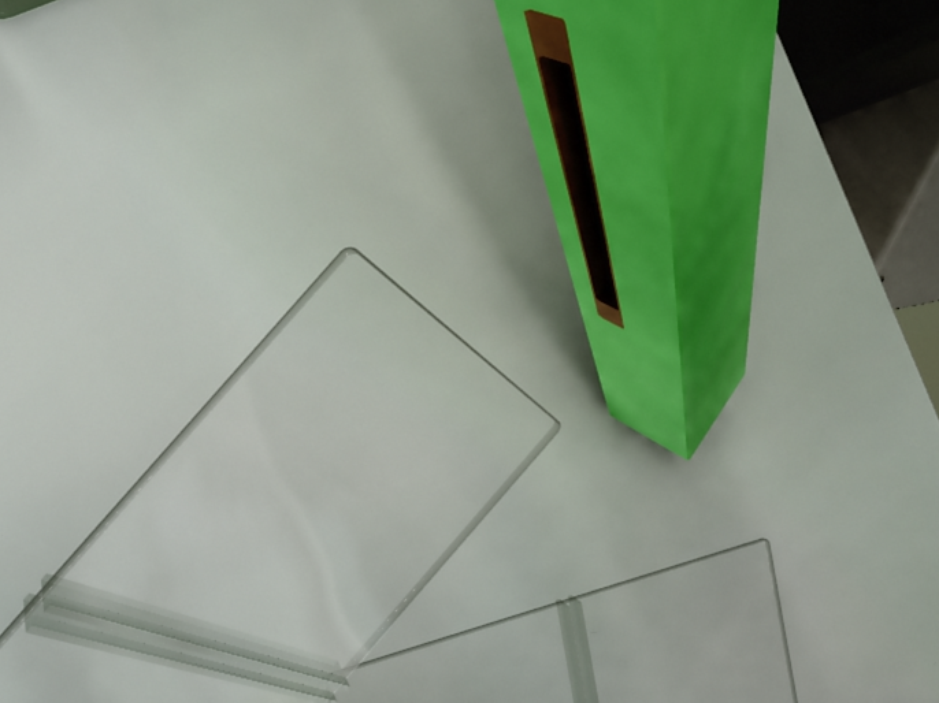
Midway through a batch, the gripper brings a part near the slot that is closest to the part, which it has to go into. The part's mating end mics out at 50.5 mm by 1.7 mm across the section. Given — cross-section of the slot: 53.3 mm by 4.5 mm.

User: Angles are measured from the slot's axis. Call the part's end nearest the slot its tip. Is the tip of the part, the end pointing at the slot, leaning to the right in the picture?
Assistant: Yes

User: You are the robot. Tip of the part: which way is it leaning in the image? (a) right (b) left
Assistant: a

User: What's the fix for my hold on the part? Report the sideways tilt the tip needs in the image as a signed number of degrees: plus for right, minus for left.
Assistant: -3°

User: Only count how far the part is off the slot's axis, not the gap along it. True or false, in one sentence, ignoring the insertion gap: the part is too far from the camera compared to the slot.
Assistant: True, it is too far from the camera.

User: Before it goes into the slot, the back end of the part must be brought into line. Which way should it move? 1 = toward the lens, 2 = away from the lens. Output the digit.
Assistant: 1

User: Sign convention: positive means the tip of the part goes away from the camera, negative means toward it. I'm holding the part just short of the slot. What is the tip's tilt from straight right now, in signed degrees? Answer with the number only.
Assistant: -14
